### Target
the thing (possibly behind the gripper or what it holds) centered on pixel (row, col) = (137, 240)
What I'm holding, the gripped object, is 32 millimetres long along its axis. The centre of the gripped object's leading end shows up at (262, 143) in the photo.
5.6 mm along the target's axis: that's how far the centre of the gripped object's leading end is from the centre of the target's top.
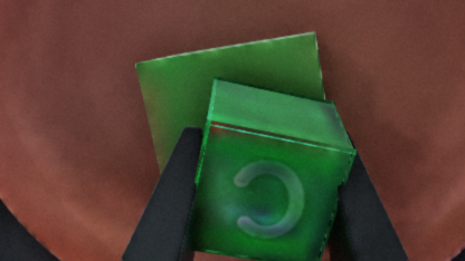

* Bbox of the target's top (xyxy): [133, 33, 341, 231]
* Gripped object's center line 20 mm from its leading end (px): (265, 176)
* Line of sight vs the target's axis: 15°
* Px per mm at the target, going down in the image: 3.5
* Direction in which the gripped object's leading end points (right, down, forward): [-0.09, -0.42, 0.90]
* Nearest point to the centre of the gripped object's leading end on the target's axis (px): (238, 142)
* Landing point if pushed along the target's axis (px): (264, 138)
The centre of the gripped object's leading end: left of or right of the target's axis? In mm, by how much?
6.6 mm right
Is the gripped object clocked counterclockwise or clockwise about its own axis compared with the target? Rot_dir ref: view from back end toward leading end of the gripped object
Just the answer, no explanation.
Clockwise
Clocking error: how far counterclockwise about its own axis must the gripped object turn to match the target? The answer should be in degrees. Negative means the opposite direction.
23
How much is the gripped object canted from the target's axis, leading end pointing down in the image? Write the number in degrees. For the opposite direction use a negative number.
-10
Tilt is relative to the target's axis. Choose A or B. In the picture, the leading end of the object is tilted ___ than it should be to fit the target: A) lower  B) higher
B
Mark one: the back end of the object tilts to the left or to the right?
right
